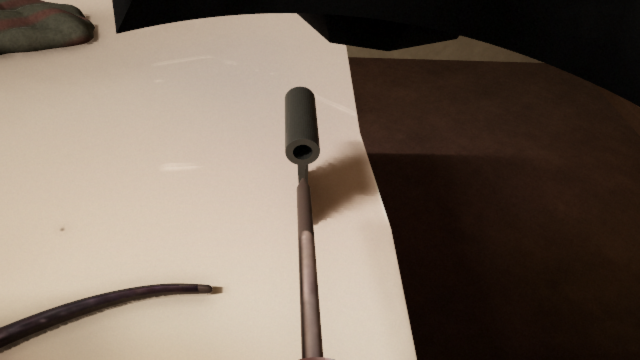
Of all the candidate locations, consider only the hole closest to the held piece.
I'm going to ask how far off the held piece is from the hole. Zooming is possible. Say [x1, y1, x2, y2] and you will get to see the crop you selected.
[200, 110, 350, 260]
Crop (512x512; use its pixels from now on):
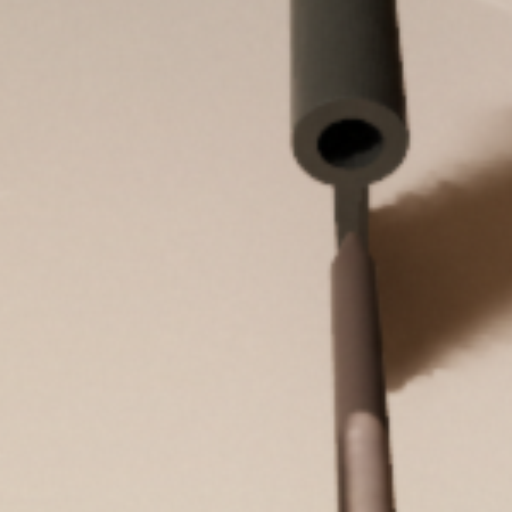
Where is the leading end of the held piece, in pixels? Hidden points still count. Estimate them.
(351, 236)
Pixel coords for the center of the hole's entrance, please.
(350, 144)
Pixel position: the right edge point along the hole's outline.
(384, 142)
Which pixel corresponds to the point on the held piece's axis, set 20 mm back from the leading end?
(356, 327)
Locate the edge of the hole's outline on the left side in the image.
(317, 146)
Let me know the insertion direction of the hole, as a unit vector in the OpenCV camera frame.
[-0.06, -0.70, 0.71]
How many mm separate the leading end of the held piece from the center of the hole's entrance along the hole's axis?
24.5 mm
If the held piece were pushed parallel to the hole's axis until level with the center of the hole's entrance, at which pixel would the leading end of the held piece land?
(345, 123)
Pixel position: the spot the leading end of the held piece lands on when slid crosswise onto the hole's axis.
(356, 257)
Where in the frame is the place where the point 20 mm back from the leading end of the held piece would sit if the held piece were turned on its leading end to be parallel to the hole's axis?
(357, 343)
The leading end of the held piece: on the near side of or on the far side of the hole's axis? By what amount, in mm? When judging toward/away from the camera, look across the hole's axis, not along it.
4.1 mm to the near side
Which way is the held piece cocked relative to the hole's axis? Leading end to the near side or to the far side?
Far side
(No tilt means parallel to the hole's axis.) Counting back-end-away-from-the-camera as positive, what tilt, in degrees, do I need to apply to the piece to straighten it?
8 degrees
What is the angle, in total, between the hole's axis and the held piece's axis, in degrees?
8
